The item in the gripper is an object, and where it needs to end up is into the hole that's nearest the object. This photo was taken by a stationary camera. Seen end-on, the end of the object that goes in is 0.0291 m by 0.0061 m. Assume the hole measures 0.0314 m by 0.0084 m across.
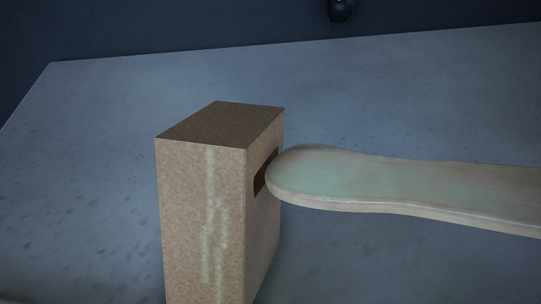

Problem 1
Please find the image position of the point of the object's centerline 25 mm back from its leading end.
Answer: (340, 173)
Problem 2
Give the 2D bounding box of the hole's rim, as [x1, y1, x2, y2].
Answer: [253, 147, 278, 197]
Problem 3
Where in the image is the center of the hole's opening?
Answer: (267, 169)
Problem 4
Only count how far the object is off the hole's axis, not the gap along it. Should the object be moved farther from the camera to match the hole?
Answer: No
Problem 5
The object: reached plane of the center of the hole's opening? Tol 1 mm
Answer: yes
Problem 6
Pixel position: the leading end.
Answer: (272, 166)
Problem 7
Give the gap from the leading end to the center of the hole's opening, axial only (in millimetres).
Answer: 1.0 mm
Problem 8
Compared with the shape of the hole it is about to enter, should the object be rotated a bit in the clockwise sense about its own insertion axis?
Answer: Yes
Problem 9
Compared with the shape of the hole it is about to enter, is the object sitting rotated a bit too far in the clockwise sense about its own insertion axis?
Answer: No
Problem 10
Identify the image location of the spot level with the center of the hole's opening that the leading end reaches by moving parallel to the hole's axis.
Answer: (269, 166)
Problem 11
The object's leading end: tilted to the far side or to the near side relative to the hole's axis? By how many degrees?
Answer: far side, 15.6°
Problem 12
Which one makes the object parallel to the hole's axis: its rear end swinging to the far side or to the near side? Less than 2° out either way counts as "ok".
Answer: far side
